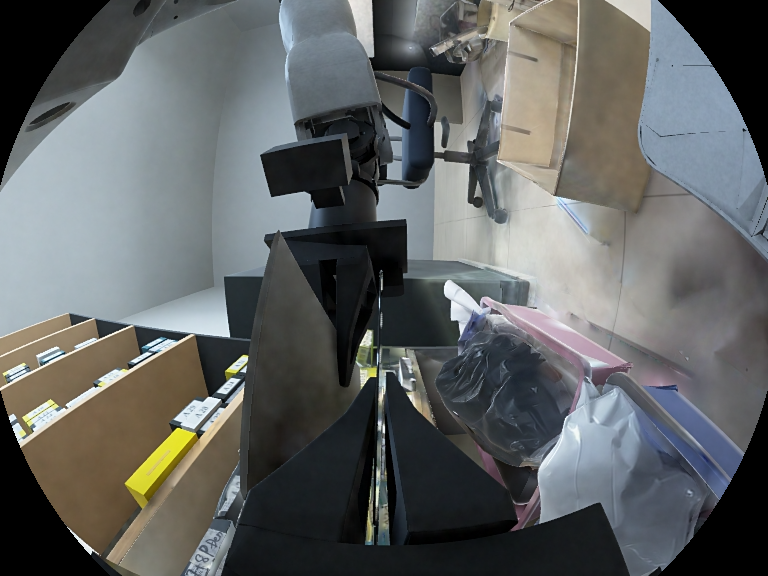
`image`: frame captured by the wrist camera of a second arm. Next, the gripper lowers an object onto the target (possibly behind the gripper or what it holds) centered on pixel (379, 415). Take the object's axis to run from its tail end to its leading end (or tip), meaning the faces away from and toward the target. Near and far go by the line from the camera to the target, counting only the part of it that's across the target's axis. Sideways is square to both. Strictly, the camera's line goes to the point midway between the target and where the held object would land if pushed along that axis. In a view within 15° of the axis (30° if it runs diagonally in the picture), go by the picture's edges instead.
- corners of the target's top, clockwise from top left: (380, 258), (380, 379), (378, 469), (373, 537)
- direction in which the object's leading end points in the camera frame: [1.00, -0.08, -0.05]
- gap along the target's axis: 25.7 mm
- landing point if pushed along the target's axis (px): (379, 399)
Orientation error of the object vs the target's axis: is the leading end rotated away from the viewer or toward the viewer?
toward
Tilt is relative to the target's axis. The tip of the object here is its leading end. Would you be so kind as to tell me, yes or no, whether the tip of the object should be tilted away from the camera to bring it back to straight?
Yes
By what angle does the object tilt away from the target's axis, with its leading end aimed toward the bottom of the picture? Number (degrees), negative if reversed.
-4
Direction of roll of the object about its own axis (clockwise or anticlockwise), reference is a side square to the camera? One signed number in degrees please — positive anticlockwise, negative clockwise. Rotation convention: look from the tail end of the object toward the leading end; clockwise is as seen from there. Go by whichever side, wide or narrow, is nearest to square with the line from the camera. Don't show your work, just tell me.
9
